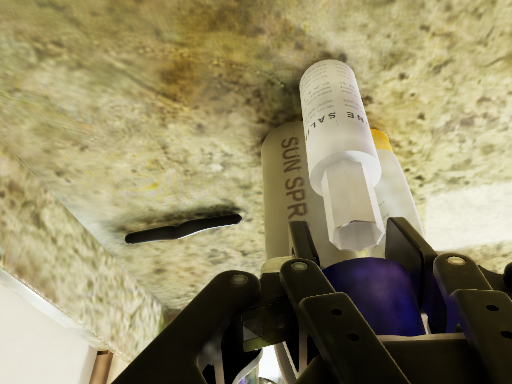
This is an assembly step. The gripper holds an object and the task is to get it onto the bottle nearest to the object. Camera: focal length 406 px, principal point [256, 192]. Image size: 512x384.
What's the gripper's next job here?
Move the object 2.5 mm right and 12.7 mm to the far side. Then push it straight on.
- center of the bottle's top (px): [356, 236]
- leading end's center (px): [359, 283]
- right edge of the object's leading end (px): [409, 276]
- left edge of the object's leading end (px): [311, 290]
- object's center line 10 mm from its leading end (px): [364, 309]
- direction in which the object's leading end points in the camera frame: [-0.01, -0.73, 0.68]

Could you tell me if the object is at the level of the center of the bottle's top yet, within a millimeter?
no
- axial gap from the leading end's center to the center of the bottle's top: 29.5 mm
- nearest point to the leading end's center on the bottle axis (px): [369, 298]
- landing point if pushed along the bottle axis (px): [347, 219]
